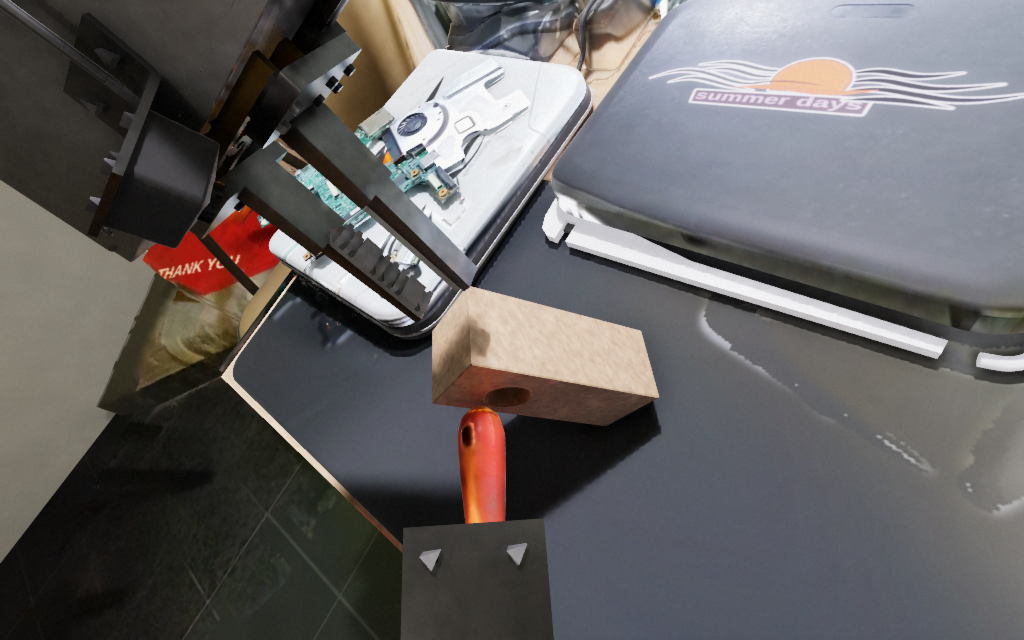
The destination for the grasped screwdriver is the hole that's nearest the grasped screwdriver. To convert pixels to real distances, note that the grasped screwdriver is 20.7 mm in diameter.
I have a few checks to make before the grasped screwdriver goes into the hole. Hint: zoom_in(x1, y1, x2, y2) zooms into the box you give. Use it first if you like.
zoom_in(370, 360, 580, 570)
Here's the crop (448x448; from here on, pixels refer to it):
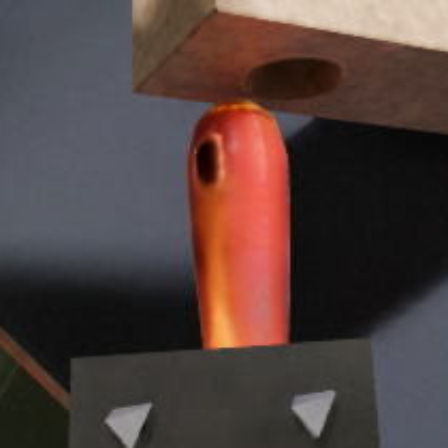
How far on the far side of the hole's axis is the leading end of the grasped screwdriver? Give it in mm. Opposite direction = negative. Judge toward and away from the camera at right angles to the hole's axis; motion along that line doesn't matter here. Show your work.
Leading end at [234, 103], hole at [294, 79]
Gap along the axis ≈ 5.0 mm
Pushed straight in, it lands at [233, 81]
Its miss has a component of 3.7 px toward the camera
Scale that way ≈ 1.87 px/mm
Offset = 3.7 / 1.87 = 2.0 mm
Answer: -2.0
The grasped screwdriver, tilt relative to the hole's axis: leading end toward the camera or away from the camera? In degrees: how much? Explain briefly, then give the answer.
Leading end at [234, 103]
30 mm back along its center line: [241, 252]
If it were straight, that would be at [242, 248]
The difference has a component of 4.3 px away from the camera
At about 1.34 px/mm, that's 4.3 / 1.34 = 3.2 mm
Its rear end leans asin(3.2 / 30) = 6° that way, so its leading end points toward the camera
Answer: Toward, 6°
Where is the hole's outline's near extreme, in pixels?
[293, 58]
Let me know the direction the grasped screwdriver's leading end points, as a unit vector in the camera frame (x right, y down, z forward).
[-0.08, -0.89, 0.44]
